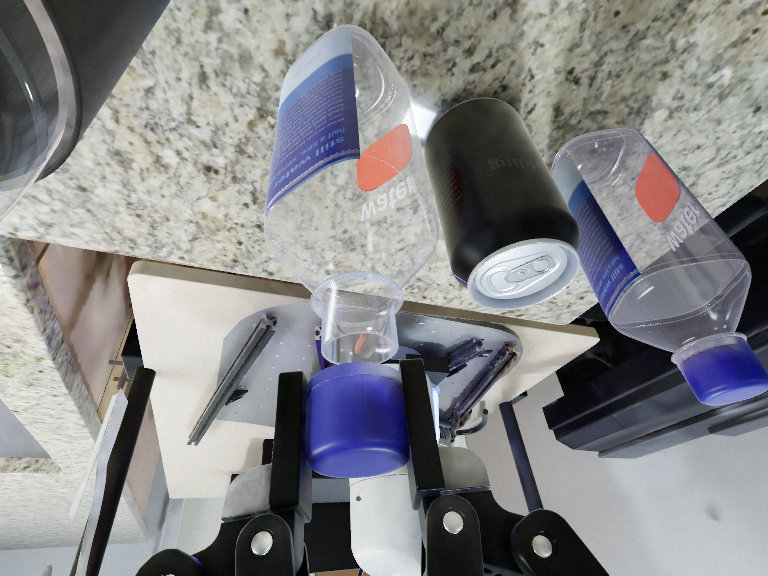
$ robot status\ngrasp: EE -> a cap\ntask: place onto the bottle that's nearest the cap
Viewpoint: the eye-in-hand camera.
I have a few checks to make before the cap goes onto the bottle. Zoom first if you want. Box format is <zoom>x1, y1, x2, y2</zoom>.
<zoom>250, 280, 500, 530</zoom>
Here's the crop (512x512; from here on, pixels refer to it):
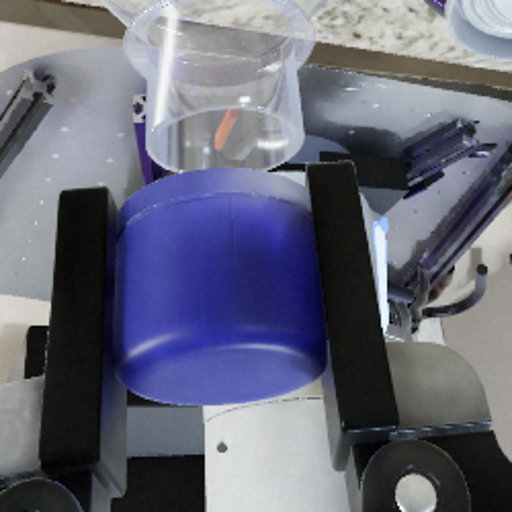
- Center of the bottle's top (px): (225, 143)
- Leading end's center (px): (219, 217)
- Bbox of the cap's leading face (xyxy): [117, 166, 319, 260]
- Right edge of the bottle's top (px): (305, 138)
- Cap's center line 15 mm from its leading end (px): (222, 316)
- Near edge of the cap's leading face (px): (216, 166)
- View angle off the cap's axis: 63°
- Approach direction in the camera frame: [-0.08, -0.80, 0.60]
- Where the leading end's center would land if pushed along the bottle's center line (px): (216, 148)
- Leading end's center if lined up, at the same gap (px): (229, 213)
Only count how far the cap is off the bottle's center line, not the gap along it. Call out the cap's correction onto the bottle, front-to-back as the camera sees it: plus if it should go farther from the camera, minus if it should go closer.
-1.4 mm
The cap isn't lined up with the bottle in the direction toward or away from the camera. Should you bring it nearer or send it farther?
Nearer
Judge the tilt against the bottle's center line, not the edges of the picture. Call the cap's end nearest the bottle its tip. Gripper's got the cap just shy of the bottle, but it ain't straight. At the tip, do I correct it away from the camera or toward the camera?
Toward
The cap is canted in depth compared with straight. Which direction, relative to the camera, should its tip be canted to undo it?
Toward the camera
